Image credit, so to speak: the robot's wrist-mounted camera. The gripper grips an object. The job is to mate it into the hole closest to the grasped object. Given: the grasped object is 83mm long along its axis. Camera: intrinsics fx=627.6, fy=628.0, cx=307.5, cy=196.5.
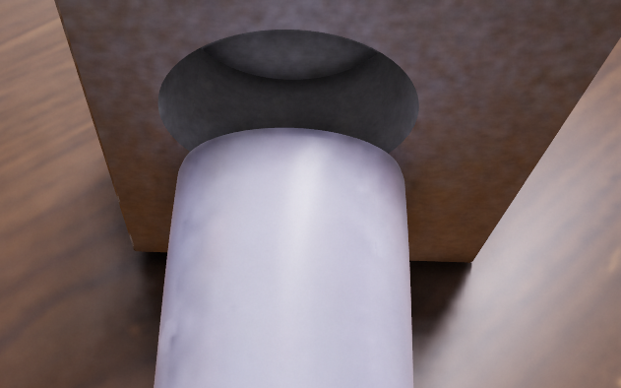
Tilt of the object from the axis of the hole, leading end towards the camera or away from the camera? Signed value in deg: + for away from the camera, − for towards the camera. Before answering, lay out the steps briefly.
Leading end at (291, 174)
30 mm back along its center line: (285, 368)
If it were straight, that would be at (290, 360)
The difference has a component of 9.2 px away from the camera
At about 2.38 px/mm, that's 9.2 / 2.38 = 3.9 mm
Its rear end leans asin(3.9 / 30) = 7° that way, so its leading end points towards the camera
So: -7
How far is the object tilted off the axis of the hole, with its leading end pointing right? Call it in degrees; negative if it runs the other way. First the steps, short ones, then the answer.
Leading end at (291, 174)
30 mm back along its center line: (285, 368)
If it were straight, that would be at (290, 360)
The difference has a component of 4.6 px left
At about 7.44 px/mm, that's 4.6 / 7.44 = 0.6 mm
Its rear end leans asin(0.6 / 30) = 1° that way, so its leading end points right
So: 1
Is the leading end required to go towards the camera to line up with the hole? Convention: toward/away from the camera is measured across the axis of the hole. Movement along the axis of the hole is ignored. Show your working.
Leading end at (291, 174), hole at (289, 115)
Gap along the axis ≈ 3.0 mm
Pushed straight in, it lands at (292, 158)
Its miss has a component of 43.5 px away from the camera
Scale that way ≈ 4.06 px/mm
Offset = 43.5 / 4.06 = 10.7 mm
So: Yes
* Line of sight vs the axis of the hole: 50°
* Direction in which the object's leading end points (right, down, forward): [0.02, -0.90, 0.43]
